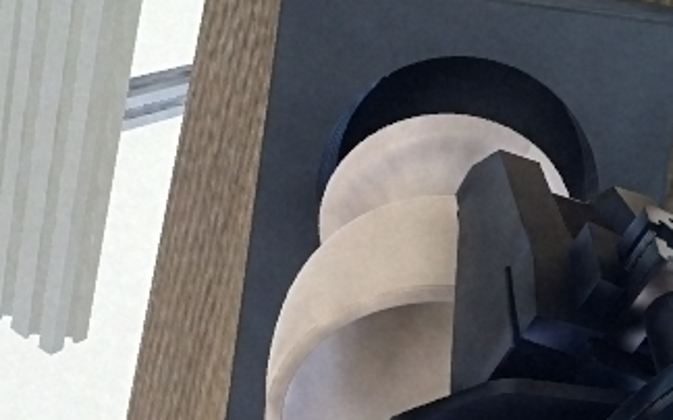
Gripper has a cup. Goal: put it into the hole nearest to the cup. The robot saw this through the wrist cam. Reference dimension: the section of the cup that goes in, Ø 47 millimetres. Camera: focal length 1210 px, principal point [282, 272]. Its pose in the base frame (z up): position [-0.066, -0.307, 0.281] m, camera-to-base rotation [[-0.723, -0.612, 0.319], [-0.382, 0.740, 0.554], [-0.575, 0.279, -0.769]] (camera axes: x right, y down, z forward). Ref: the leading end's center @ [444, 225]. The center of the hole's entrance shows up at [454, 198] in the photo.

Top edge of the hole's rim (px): [458, 56]
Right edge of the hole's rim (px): [598, 201]
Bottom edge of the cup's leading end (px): [441, 328]
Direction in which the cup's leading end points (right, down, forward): [0.12, -0.52, 0.84]

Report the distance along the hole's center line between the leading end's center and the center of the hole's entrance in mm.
Unclear from nearly end-on: probably 16 to 40 mm. A look from the side would help.
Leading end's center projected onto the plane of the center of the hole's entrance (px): [447, 208]
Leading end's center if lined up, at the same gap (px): [452, 214]

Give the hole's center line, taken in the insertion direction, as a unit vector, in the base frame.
[0.32, 0.33, -0.89]

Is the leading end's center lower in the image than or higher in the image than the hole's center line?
Lower

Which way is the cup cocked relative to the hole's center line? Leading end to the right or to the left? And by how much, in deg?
Left, 1.6 degrees

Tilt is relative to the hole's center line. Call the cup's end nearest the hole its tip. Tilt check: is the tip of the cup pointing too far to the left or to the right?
left

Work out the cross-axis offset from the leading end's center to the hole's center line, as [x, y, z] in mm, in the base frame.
[0.0, -2.2, -0.8]

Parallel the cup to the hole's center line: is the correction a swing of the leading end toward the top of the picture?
No

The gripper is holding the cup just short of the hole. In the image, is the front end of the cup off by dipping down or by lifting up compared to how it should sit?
up

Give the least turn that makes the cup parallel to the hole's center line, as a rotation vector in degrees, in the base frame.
[15, 10, 9]

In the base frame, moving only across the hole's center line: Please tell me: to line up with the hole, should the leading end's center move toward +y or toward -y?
-y
